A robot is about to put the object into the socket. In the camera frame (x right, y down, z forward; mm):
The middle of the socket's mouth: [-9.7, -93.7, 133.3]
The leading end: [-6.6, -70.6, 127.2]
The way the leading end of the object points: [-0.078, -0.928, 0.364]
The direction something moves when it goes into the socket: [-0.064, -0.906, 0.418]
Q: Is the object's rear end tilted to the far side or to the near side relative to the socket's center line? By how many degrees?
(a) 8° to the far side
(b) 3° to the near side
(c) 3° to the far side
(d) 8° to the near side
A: c

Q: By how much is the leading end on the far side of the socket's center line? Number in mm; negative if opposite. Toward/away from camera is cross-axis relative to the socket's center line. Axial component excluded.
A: 4.1

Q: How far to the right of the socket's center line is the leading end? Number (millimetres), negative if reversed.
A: 1.6

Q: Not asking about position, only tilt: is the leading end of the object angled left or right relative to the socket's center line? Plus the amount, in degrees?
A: 1° left
